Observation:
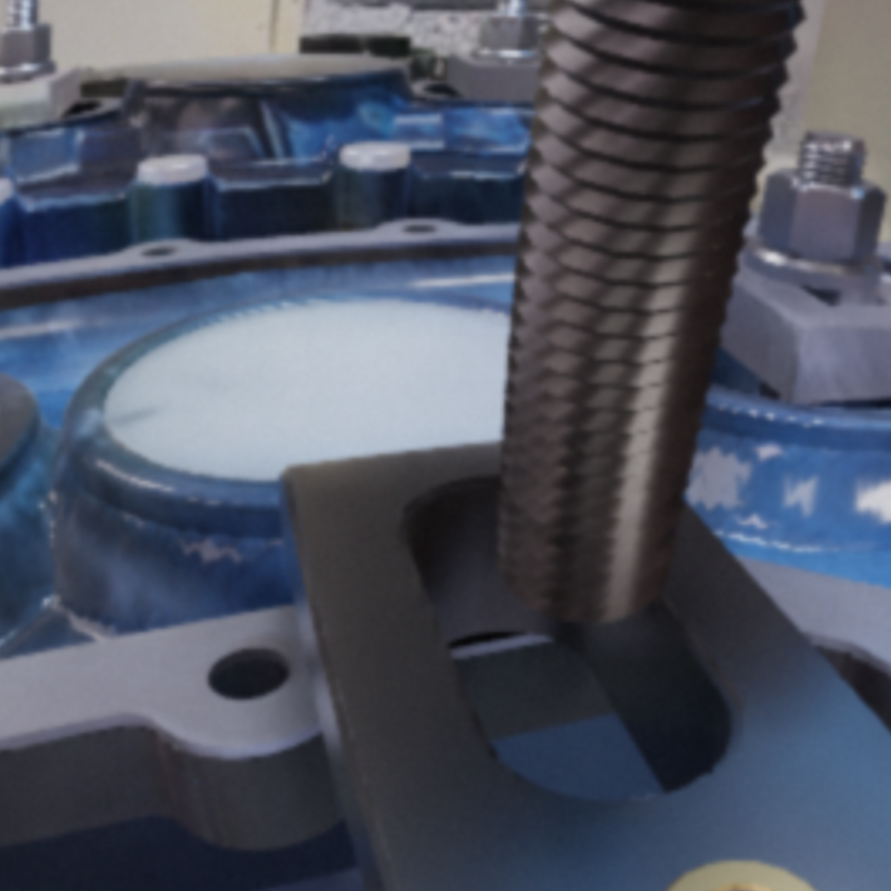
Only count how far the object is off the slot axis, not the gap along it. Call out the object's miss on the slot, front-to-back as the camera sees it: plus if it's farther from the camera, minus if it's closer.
+1.3 mm
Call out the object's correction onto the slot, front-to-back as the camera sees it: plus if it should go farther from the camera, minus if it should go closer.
-1.3 mm
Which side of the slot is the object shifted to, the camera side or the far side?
The far side, 1.3 mm.
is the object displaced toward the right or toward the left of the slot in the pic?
toward the right
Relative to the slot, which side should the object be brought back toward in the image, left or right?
Left
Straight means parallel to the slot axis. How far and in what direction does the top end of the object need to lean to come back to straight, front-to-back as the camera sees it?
17° away from the camera
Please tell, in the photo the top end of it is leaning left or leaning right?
right
